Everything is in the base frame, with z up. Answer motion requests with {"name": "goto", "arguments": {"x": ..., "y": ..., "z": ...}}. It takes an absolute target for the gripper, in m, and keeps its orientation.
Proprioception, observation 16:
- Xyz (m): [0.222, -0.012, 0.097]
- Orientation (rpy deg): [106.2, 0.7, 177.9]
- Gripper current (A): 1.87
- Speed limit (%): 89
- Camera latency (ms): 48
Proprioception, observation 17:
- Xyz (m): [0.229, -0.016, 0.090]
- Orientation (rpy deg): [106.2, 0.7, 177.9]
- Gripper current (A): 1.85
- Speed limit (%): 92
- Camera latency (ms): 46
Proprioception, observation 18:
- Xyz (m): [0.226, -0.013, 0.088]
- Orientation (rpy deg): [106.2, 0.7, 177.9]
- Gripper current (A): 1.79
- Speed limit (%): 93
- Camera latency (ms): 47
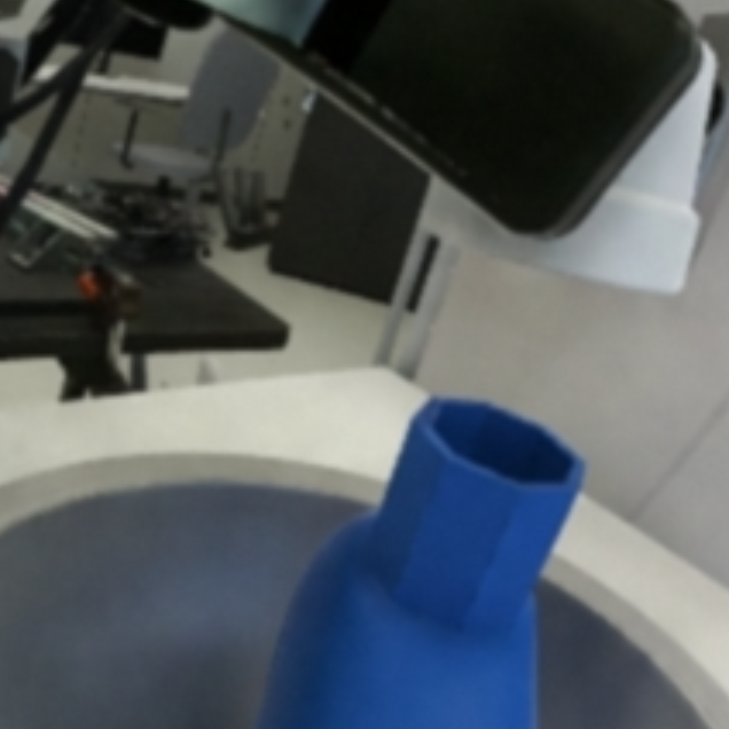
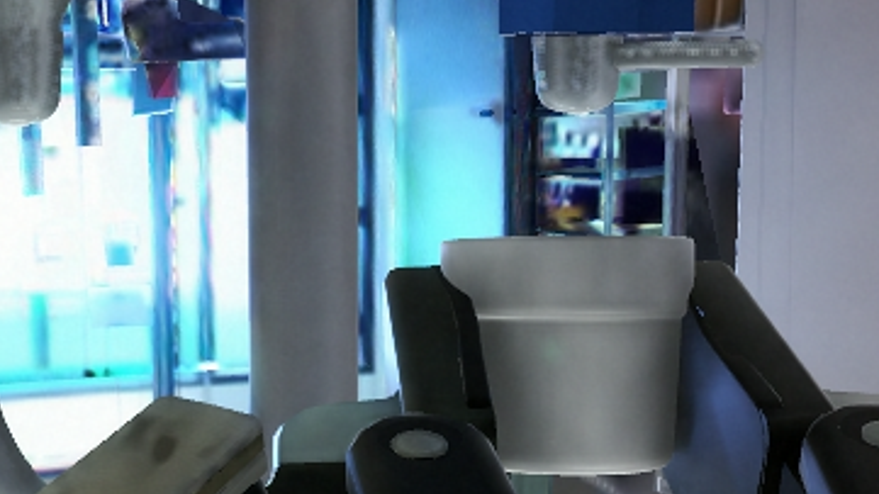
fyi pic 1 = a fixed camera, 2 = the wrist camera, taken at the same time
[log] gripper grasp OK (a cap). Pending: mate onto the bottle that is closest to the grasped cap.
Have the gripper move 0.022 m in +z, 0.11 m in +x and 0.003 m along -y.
{"name": "goto", "arguments": {"x": 0.336, "y": -0.016, "z": 0.110}}
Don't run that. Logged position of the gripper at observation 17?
[0.229, -0.016, 0.090]
